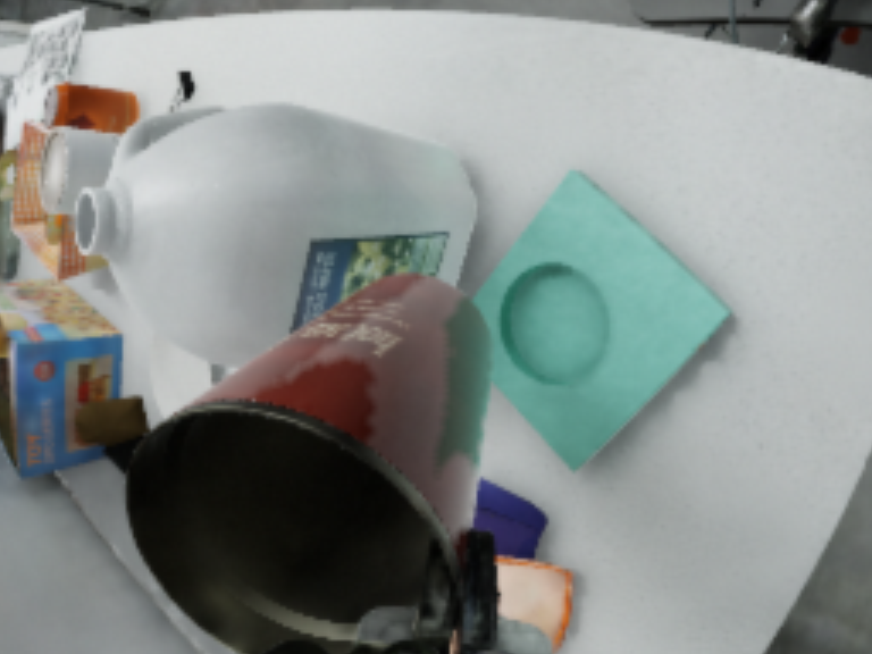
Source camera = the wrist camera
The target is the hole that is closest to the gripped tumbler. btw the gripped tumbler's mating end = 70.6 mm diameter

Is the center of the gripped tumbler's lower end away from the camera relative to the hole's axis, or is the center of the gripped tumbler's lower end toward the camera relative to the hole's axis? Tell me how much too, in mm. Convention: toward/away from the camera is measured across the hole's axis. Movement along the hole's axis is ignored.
Hard to tell from this view: somewhere between 3 mm toward and 8 mm away. A closer look or another angle would help.

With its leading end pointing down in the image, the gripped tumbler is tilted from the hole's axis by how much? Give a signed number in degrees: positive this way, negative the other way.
-19

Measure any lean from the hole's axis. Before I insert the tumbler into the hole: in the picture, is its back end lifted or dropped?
Dropped

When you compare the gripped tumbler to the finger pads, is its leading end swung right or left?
right

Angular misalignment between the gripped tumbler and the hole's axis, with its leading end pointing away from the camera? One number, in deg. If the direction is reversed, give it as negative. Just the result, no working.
20

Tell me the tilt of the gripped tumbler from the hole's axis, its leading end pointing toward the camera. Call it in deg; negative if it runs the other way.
-20
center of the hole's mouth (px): (552, 324)
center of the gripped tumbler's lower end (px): (414, 349)
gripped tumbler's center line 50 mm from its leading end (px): (381, 402)
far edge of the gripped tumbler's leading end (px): (347, 371)
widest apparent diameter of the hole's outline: 123 px
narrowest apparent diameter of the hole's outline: 110 px
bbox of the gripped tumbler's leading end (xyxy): [339, 272, 494, 419]
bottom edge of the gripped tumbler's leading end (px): (436, 419)
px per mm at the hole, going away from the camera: 1.4
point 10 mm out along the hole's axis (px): (545, 325)
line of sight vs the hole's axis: 26°
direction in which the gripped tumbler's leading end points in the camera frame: [0.18, -0.34, 0.92]

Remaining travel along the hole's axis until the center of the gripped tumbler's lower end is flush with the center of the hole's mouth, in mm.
Can't tell exactly from this far: roughly 122 to 161 mm. A closer look would help.
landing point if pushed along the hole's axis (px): (553, 322)
